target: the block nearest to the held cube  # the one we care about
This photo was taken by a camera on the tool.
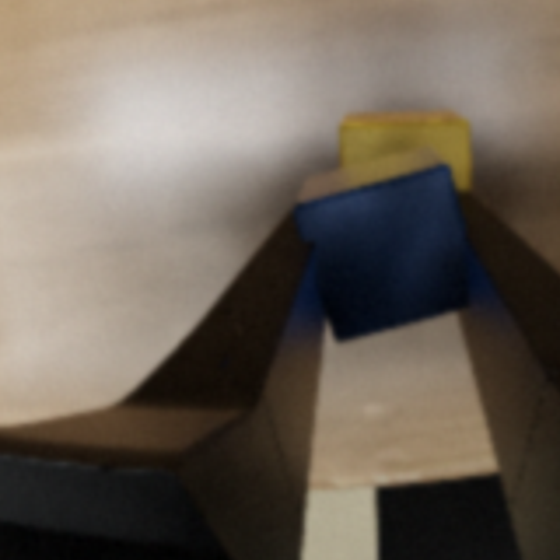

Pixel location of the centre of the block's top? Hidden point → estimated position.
(407, 187)
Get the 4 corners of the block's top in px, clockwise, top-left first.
(337, 124), (471, 119), (473, 247), (344, 253)
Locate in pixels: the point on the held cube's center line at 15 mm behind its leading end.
(387, 239)
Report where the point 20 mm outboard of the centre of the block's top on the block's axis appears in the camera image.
(413, 210)
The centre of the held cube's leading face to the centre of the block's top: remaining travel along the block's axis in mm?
Hard to tell when looking along the axis: about 4 to 18 mm. A side view would settle it.
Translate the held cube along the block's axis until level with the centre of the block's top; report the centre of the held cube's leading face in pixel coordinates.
(384, 210)
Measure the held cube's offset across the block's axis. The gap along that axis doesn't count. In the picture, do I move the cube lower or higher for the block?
Move it higher in the picture.
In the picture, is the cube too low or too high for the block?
It's too low in the picture.
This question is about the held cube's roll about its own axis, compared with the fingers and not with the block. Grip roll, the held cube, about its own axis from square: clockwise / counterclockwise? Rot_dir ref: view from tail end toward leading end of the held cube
counterclockwise
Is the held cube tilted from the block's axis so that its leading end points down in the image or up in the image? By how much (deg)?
1° down
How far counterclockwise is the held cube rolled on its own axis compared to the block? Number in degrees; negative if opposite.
13
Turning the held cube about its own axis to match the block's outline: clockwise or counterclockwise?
clockwise
